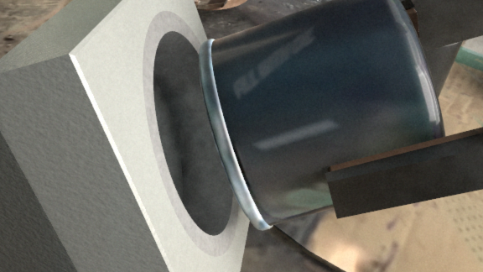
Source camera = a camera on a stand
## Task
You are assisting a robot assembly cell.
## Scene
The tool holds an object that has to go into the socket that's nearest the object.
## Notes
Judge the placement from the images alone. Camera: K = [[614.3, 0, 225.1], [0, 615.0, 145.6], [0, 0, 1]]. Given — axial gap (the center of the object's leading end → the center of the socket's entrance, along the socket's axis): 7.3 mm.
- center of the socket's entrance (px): (198, 132)
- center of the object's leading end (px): (230, 137)
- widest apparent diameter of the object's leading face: 194 px
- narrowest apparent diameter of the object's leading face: 33 px
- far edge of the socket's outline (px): (225, 127)
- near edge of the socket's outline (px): (160, 140)
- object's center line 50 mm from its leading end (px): (372, 93)
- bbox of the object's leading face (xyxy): [195, 44, 260, 231]
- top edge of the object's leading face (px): (201, 44)
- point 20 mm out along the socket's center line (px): (255, 119)
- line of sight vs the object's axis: 80.4°
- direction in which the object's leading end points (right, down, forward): [-0.94, 0.29, 0.18]
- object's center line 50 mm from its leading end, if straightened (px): (375, 105)
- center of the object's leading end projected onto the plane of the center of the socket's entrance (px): (210, 141)
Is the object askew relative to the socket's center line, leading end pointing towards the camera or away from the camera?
towards
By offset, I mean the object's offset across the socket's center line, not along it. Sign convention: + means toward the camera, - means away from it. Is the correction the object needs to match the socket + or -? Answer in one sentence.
The correction is +.
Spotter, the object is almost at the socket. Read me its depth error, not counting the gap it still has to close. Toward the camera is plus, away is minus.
-11.3 mm
